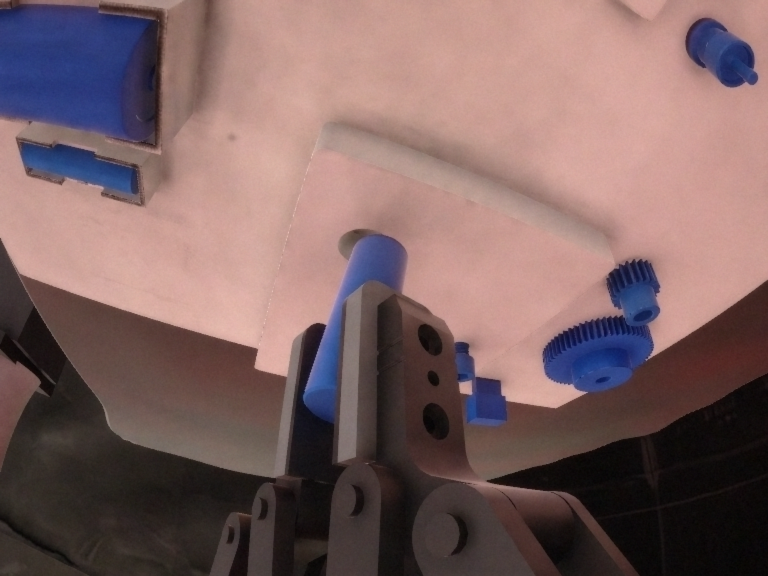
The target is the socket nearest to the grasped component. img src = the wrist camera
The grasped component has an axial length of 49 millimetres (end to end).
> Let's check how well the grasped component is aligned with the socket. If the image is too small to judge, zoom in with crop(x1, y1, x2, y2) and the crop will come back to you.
crop(320, 150, 490, 320)
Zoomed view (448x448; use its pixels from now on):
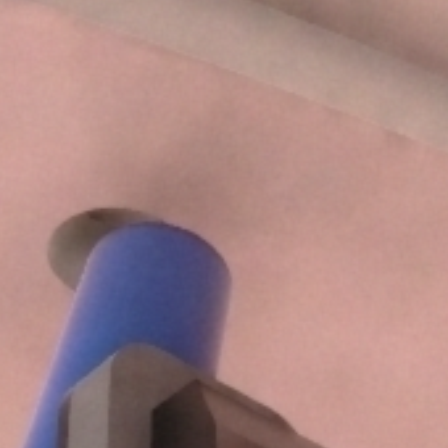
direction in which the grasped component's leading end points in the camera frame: [0.16, -0.68, 0.72]
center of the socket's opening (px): (119, 259)
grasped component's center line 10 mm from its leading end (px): (143, 341)

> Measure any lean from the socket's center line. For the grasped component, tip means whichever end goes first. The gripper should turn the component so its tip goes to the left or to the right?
So the tip goes to the left.

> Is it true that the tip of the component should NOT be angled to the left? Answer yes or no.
no

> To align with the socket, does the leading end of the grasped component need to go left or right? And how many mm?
5 mm left

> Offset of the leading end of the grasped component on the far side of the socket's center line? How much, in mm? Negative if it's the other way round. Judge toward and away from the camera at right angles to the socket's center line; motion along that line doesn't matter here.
-7

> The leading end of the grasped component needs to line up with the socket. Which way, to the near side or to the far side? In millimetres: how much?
7 mm to the far side
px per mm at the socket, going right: 8.5

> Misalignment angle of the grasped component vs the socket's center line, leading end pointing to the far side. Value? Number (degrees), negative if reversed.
10

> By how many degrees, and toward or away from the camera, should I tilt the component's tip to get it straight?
10 degrees, toward the camera.
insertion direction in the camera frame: [0.06, -0.81, 0.59]
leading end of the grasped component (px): (159, 280)
